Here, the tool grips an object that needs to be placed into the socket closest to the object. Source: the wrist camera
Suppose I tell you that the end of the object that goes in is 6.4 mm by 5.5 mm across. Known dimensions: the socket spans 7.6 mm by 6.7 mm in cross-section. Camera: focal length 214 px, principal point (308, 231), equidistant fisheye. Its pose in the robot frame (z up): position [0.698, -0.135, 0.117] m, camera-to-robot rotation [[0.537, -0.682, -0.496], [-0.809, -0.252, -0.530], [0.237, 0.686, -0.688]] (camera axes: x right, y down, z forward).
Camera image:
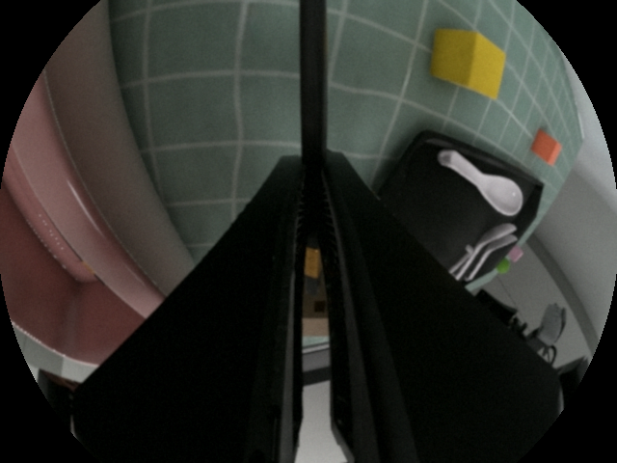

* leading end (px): (313, 290)
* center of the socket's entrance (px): (320, 306)
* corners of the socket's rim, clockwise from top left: (313, 300), (325, 300), (326, 312), (314, 312)
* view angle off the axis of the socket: 25°
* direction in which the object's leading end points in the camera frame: [0.01, 0.69, 0.73]
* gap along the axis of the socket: 18.5 mm
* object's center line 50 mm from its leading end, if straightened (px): (314, 209)
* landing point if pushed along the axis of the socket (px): (313, 306)

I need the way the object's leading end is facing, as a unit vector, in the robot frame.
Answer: [-0.82, -0.57, -0.03]

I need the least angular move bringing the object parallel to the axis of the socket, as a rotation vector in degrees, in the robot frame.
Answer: [-1, 1, -1]

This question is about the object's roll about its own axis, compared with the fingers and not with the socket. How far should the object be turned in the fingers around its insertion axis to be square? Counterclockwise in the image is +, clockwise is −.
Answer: 22°

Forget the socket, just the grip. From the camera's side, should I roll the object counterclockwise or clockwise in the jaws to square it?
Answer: counterclockwise

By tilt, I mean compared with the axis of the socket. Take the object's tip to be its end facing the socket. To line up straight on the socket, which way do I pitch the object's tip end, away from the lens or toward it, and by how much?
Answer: Toward the lens, 2°

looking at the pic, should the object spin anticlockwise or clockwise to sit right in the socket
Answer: anticlockwise

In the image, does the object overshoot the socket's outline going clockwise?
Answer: Yes.

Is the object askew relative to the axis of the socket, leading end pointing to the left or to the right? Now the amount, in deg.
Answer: 0°
